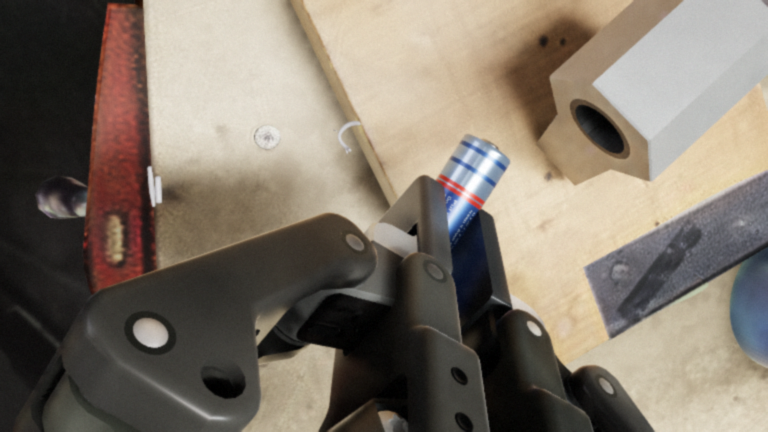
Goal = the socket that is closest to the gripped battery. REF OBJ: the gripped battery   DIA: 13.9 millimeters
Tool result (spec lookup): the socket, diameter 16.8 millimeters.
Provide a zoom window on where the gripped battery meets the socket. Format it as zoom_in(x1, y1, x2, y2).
zoom_in(330, 0, 670, 340)
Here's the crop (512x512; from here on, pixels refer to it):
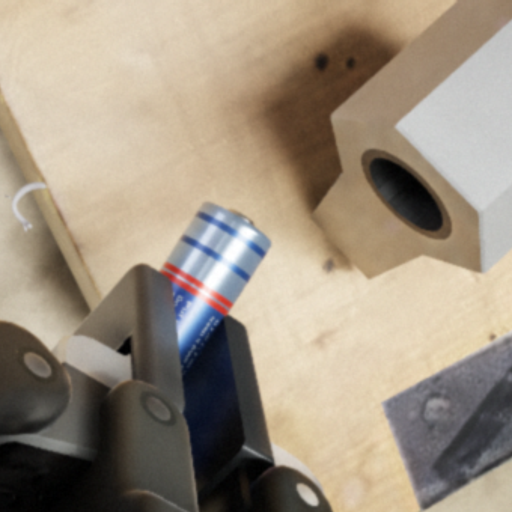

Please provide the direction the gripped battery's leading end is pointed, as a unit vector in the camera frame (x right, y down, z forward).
[0.53, -0.84, -0.05]

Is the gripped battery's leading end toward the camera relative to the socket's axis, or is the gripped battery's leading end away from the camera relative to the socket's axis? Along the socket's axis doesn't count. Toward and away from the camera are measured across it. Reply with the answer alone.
Toward

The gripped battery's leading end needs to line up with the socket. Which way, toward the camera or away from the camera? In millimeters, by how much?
Away, 4.7 mm

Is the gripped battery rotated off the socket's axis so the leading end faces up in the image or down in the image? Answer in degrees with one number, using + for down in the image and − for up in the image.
-15

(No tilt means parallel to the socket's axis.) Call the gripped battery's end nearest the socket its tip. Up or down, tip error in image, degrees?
Up 15°

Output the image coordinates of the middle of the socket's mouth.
(405, 194)

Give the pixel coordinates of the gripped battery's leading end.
(242, 215)

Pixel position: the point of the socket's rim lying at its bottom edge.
(438, 230)

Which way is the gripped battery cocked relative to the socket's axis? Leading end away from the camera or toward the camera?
Toward

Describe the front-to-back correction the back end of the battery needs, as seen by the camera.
Leaning toward the camera

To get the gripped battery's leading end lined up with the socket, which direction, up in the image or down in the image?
Down

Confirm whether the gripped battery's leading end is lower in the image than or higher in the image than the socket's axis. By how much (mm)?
Higher, 16.1 mm

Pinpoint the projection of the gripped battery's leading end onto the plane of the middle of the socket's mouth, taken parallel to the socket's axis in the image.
(348, 119)

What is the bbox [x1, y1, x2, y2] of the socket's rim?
[369, 158, 442, 231]
